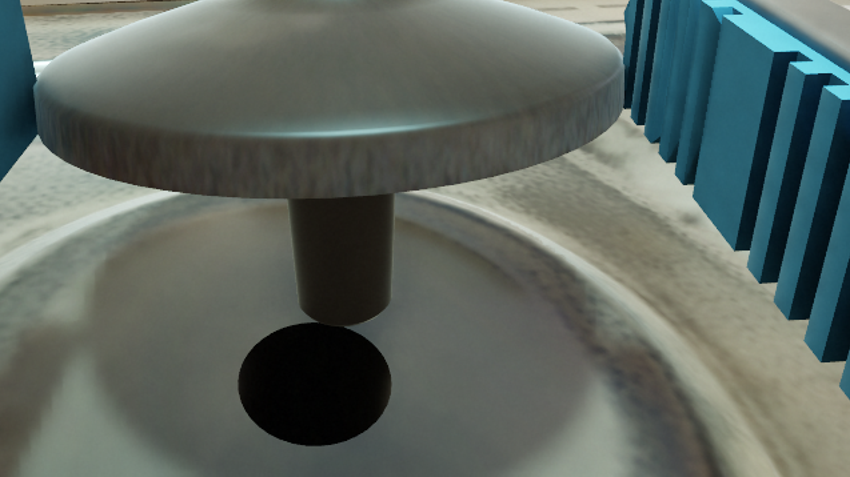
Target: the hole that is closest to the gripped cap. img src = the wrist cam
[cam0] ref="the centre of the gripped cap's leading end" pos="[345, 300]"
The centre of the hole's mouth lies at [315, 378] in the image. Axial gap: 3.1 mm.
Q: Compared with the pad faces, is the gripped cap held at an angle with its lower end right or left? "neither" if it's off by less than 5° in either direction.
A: neither
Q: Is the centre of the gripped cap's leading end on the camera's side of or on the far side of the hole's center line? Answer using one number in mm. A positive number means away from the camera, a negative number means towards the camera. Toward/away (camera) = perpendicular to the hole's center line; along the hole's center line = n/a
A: 12.2
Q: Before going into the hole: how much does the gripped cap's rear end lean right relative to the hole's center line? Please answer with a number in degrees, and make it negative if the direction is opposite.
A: -7
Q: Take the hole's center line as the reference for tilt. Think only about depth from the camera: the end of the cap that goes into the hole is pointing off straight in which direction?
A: Toward the camera
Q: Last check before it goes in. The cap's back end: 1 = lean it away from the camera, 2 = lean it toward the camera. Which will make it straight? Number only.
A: 2
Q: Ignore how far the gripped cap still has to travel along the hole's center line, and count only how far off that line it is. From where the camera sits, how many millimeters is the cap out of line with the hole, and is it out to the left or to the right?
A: 3.4 mm, to the right
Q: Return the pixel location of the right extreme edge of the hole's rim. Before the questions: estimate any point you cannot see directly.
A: [392, 383]
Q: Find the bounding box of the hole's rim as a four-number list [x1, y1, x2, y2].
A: [238, 322, 391, 446]
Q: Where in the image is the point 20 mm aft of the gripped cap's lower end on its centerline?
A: [340, 178]
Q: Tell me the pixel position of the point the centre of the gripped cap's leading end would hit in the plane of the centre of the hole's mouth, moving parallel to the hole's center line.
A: [343, 317]
